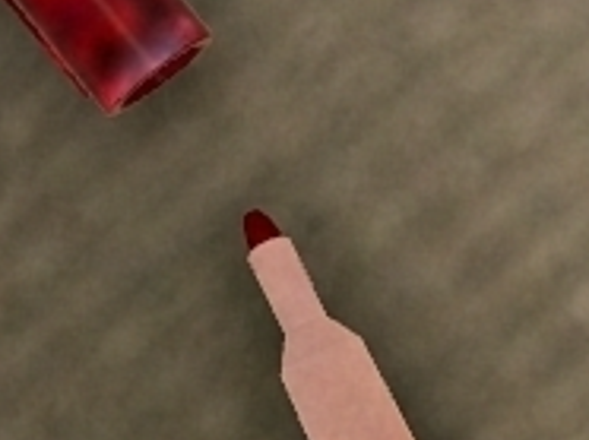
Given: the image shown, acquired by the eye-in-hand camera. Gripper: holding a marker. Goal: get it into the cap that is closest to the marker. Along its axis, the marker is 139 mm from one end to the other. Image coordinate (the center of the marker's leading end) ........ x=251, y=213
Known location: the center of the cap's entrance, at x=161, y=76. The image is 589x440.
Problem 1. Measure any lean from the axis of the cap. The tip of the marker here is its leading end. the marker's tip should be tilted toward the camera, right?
yes
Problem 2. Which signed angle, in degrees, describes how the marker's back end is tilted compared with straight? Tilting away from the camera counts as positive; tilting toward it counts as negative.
-18.2°
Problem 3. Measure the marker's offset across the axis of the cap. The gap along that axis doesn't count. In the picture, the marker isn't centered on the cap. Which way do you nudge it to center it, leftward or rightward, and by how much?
Rightward, 1.7 mm
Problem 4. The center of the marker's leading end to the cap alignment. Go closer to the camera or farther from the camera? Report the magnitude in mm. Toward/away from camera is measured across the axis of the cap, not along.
Hard to tell from this view: somewhere between 4.0 mm closer and 9.0 mm farther. I'd look again from closer, or from another side.
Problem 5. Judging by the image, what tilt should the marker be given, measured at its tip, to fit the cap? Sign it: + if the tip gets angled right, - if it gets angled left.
-11.4°
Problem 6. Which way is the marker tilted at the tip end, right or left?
Right
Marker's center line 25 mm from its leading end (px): x=344, y=404
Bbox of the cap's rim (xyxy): [121, 46, 201, 107]
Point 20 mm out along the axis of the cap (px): x=264, y=205
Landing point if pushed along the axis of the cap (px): x=147, y=82
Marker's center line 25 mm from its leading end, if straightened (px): x=379, y=378
